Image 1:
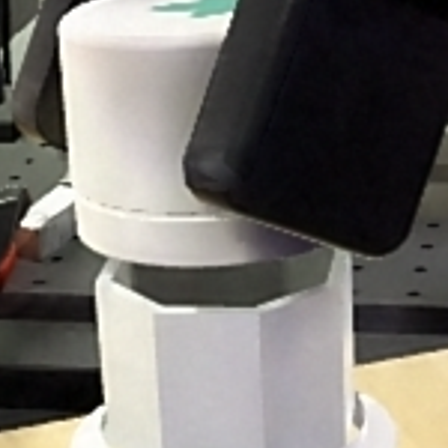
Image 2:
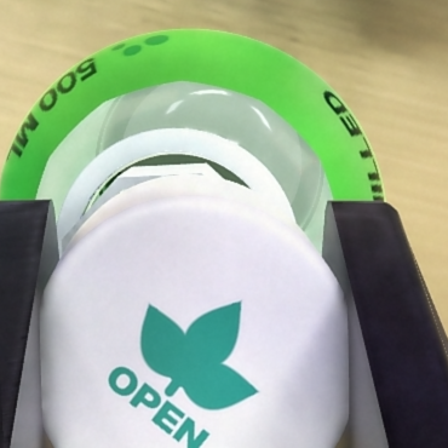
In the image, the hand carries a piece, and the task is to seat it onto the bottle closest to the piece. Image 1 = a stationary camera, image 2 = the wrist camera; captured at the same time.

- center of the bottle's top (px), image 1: (223, 264)
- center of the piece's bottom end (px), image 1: (232, 216)
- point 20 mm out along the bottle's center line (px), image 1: (212, 60)
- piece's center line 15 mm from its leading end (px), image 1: (219, 63)
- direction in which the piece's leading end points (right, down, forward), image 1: [0.10, 0.94, 0.34]
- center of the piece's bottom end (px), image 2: (189, 311)
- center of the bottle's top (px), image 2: (165, 277)
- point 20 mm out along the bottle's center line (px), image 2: (150, 316)
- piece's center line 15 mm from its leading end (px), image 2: (190, 344)
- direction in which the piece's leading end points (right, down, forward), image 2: [0.05, 0.00, 1.00]
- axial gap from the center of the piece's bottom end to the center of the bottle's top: 3 mm
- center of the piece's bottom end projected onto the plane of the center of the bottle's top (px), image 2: (190, 305)
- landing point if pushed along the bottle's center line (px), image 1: (234, 249)
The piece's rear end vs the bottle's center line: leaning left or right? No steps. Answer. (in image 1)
left
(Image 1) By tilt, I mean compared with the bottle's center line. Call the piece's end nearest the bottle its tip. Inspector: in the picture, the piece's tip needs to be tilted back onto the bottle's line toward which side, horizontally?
Left
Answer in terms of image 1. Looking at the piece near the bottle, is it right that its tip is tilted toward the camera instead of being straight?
Yes
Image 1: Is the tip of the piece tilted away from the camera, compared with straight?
No
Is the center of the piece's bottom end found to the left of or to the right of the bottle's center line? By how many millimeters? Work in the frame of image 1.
right, 1 mm
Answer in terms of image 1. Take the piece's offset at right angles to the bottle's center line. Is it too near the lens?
No
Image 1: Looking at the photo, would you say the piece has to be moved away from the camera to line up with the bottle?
No
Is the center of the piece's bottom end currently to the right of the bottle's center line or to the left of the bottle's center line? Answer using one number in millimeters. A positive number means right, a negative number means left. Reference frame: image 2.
3
